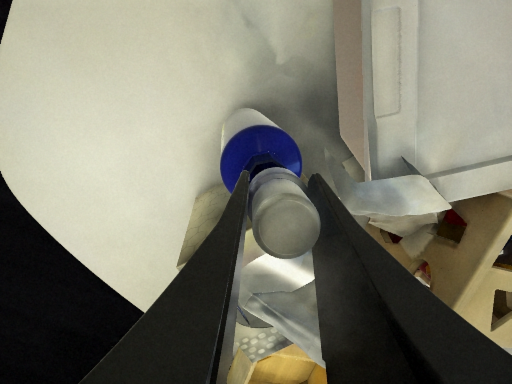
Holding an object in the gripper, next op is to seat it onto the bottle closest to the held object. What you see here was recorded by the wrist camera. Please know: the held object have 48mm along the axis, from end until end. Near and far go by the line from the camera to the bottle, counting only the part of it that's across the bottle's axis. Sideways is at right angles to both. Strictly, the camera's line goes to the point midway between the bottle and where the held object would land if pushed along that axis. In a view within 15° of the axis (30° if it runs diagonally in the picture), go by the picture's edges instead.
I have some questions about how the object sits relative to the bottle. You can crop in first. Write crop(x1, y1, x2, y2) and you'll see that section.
crop(160, 120, 360, 320)
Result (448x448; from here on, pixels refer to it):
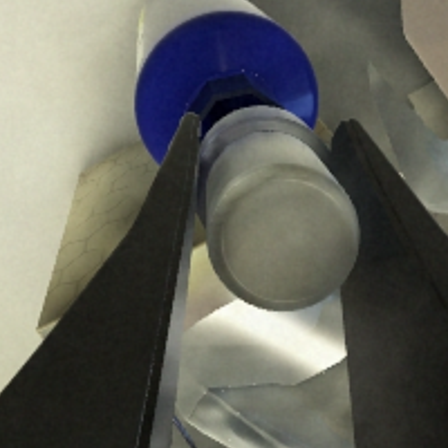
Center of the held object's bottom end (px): (259, 171)
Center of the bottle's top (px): (241, 136)
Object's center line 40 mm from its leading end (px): (281, 227)
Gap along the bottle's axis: 10.5 mm
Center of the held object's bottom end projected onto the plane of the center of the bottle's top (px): (252, 154)
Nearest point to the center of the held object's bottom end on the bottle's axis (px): (248, 152)

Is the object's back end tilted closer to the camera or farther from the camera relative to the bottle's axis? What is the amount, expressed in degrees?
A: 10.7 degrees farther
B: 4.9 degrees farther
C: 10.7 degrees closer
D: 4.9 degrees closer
C

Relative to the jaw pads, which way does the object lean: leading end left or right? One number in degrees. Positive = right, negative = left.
-0.6

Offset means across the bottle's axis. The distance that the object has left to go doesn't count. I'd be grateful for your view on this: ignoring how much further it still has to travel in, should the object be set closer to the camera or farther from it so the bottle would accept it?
closer

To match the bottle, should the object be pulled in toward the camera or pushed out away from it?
Pulled in

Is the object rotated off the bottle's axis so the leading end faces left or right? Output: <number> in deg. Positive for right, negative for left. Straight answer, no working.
0.9
